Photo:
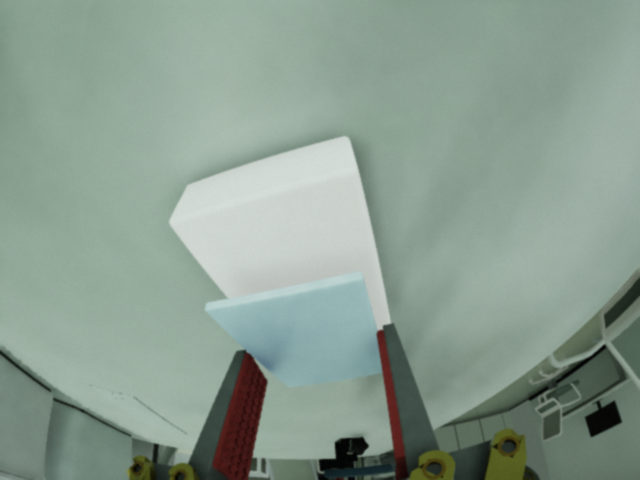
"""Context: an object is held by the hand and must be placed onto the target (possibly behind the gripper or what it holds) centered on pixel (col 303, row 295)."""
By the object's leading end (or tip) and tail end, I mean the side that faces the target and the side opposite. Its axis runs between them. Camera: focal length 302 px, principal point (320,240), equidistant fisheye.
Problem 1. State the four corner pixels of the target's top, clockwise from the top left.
(165,223), (358,167), (393,336), (278,355)
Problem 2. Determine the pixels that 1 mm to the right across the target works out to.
2.4
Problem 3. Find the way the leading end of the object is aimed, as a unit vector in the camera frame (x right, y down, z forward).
[-0.06, -0.69, 0.73]
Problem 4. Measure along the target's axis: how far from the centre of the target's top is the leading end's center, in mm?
14 mm
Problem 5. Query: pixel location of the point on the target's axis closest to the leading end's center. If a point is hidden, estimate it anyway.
(304,325)
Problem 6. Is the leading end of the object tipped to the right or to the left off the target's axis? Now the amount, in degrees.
1.1° left
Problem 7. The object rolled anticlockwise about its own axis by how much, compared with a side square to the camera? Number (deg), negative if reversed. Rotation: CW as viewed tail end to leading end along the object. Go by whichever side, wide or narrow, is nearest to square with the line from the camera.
15.3
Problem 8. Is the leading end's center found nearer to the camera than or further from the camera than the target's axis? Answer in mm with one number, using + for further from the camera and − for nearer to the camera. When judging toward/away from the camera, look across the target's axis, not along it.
16
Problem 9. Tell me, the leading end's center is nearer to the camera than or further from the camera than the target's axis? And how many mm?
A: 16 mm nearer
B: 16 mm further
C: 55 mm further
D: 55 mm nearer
B
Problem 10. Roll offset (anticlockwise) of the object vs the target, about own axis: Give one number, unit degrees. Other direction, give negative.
-0.3
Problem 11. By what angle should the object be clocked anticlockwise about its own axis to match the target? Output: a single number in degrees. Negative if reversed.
0.3
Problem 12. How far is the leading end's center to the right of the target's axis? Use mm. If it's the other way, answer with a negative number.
4
